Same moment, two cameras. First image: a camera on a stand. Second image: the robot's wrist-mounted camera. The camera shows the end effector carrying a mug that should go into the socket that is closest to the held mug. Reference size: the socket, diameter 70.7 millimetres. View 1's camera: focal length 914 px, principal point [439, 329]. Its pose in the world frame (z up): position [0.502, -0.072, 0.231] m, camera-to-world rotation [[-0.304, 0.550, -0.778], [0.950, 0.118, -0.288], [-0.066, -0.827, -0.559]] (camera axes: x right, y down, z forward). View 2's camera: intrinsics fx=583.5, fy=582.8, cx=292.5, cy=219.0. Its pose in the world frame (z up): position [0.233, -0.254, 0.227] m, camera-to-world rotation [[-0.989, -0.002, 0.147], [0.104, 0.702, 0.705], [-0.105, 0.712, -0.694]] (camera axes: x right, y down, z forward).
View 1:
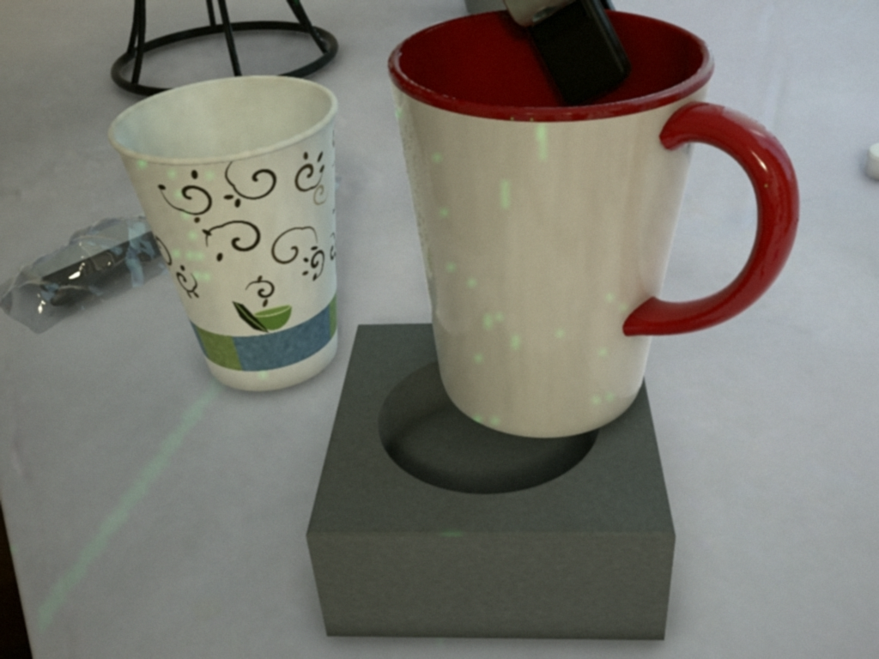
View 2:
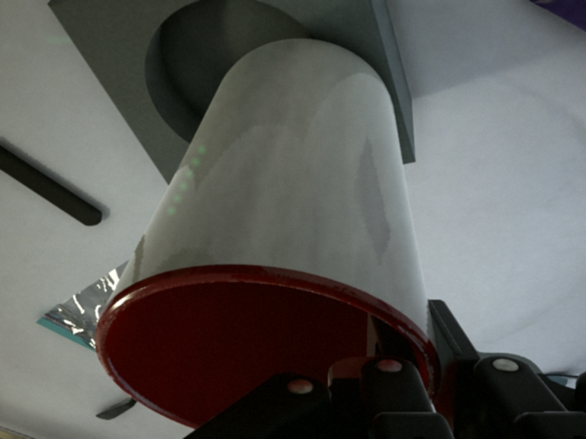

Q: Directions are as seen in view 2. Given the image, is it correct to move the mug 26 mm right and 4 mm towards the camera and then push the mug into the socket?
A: Not yet. That move goes the wrong way. Shift the mug 26 mm left and 4 mm towards the camera. Then push it straight in.

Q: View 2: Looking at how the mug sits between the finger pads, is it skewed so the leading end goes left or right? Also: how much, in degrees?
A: 6.3 degrees right

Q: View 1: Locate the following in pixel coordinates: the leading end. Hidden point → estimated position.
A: [540, 374]

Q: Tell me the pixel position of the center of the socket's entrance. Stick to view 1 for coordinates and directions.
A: [488, 415]

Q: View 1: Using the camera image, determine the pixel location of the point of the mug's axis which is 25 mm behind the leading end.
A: [541, 311]

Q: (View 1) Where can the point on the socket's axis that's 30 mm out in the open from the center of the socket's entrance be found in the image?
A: [484, 338]

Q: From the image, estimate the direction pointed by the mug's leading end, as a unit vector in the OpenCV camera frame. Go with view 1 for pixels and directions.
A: [0.04, 0.82, 0.57]

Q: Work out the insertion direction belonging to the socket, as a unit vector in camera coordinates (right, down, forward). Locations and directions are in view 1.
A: [0.07, 0.83, 0.56]

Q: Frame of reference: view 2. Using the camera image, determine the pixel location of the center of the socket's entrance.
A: [239, 89]

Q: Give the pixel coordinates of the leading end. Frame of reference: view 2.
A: [304, 116]

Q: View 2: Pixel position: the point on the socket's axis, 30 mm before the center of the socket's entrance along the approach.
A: [224, 139]

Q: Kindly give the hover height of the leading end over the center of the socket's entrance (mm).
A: 1

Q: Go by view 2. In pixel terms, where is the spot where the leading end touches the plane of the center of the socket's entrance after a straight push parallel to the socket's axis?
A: [304, 114]

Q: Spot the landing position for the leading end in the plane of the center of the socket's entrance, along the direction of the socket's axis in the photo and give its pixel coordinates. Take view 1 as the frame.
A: [540, 377]
